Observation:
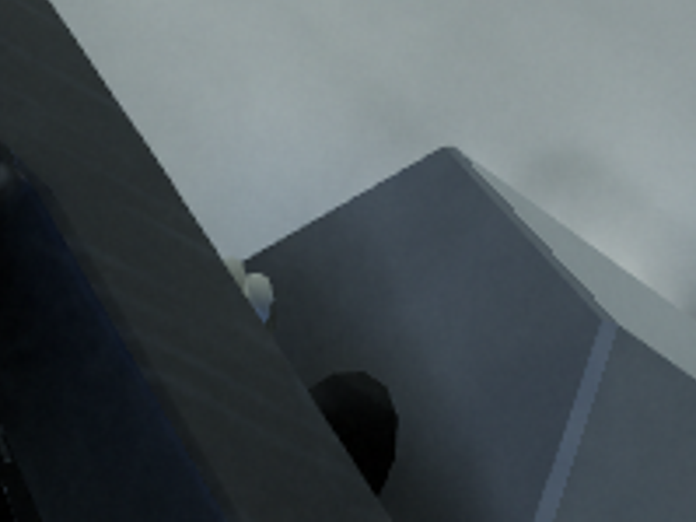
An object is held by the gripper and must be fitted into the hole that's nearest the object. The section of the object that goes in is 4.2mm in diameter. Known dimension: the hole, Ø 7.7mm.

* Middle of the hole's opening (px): (325, 461)
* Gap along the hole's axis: 3 mm
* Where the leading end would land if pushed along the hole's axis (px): (314, 370)
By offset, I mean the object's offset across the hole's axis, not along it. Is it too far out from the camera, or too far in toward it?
Too far out from the camera, 4 mm.
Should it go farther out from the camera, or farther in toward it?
Farther in toward the camera, 4 mm.
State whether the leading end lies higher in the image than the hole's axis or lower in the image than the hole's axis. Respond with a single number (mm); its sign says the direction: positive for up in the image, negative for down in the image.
3
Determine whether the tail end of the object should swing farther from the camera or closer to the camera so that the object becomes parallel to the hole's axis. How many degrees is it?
Closer, 5°
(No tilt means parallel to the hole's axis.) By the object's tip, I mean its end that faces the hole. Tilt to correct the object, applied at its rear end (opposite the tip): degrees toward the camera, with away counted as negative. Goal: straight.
5°
